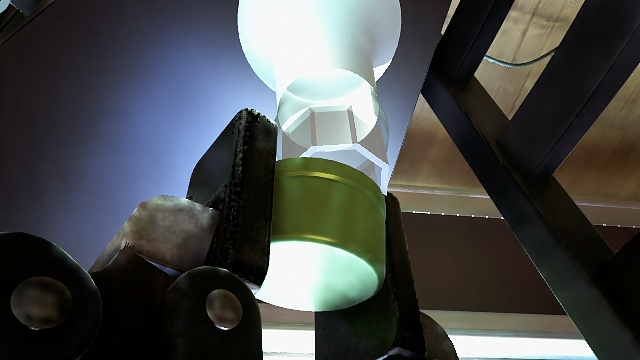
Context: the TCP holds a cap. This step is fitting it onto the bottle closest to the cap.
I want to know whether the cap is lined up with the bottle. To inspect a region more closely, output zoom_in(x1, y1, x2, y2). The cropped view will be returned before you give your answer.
zoom_in(180, 80, 420, 320)
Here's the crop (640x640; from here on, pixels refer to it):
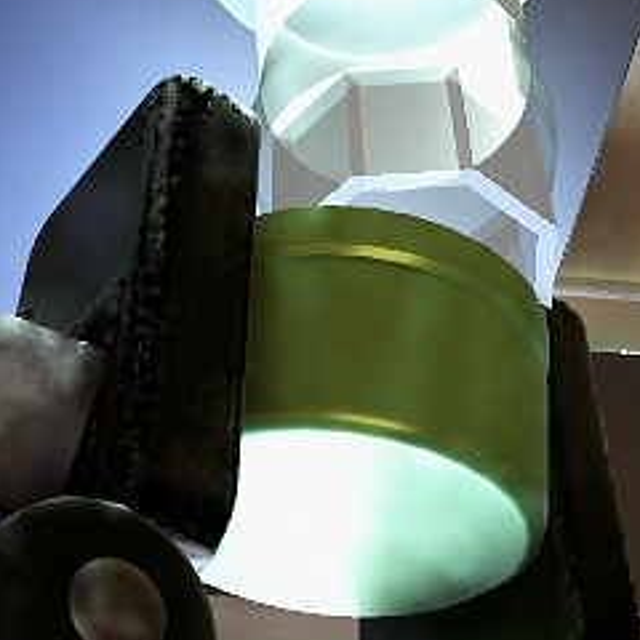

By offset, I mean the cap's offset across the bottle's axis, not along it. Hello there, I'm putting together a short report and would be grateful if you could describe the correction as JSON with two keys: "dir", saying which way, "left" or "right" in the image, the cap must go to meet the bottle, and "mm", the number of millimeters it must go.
{"dir": "right", "mm": 4.7}

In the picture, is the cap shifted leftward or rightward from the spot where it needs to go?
It's shifted leftward.

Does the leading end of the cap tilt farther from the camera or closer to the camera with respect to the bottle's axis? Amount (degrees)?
7° closer

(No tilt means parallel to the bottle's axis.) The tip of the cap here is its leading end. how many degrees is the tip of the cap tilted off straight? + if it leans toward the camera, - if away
+7°

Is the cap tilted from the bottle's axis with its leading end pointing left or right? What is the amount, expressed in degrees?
8° right

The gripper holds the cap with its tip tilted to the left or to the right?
The tip is tilted to the right.

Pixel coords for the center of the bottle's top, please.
[415, 279]

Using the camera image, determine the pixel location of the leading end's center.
[354, 330]

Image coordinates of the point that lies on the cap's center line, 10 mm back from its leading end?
[341, 452]

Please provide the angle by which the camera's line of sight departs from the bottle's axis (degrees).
45

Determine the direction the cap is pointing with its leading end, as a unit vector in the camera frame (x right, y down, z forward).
[0.08, -0.78, 0.62]

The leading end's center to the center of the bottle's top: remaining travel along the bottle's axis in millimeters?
5.5 mm

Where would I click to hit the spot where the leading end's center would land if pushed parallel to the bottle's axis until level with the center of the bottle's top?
[352, 276]
